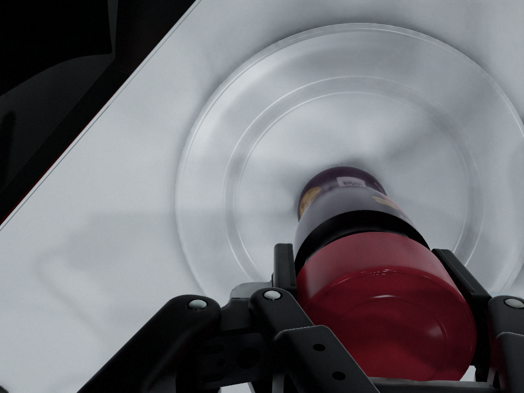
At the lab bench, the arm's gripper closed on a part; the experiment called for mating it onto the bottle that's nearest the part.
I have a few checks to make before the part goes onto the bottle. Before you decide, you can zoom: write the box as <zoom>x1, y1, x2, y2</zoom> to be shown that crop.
<zoom>244, 113, 524, 393</zoom>
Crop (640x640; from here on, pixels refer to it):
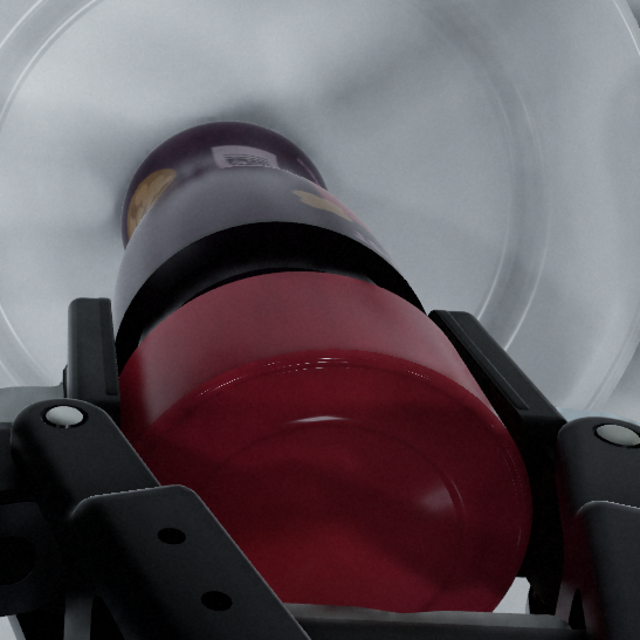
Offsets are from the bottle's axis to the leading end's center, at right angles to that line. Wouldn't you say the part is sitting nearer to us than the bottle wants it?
No
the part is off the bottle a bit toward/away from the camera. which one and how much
away, 0.8 mm
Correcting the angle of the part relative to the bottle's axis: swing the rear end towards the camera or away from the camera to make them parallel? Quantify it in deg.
9 degrees towards
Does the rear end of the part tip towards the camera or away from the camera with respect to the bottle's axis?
away
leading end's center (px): (287, 434)
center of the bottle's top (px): (282, 408)
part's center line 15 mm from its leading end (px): (308, 503)
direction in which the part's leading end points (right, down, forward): [0.04, -0.37, 0.93]
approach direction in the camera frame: [0.09, -0.22, 0.97]
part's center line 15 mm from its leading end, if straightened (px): (303, 488)
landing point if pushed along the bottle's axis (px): (281, 414)
